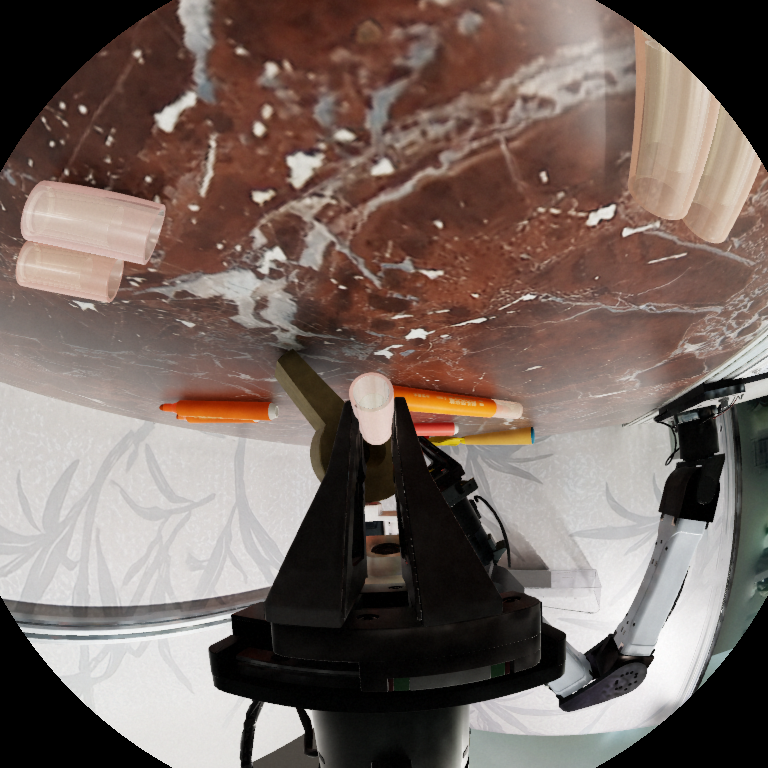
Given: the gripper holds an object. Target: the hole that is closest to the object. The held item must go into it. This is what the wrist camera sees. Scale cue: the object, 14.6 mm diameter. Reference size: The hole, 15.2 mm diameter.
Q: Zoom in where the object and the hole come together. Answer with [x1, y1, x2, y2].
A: [310, 340, 490, 520]
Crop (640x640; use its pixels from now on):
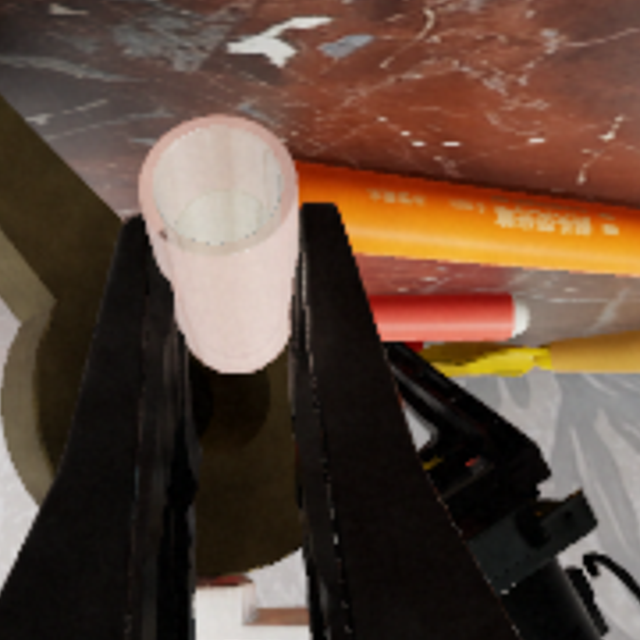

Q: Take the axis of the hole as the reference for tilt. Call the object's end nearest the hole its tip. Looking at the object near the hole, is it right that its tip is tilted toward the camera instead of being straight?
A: No

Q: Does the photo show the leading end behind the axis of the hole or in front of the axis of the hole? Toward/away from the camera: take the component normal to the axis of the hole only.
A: Behind

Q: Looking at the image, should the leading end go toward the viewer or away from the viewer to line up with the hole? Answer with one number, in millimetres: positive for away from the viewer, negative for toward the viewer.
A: -1.6

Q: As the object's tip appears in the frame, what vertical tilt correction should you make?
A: Tip tilted up

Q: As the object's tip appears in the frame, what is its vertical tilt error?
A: Tip tilted down

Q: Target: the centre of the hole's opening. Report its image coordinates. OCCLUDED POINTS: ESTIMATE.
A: [215, 395]

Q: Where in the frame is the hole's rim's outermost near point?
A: [159, 409]

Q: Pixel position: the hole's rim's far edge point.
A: [269, 381]

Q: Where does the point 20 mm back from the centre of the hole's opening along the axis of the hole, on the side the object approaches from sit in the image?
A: [279, 384]

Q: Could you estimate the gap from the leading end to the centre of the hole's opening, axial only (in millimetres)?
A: 9.3

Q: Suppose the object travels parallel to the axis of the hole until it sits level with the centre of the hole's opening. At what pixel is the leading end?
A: [209, 325]

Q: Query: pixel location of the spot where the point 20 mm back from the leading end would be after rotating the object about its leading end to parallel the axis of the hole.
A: [308, 292]
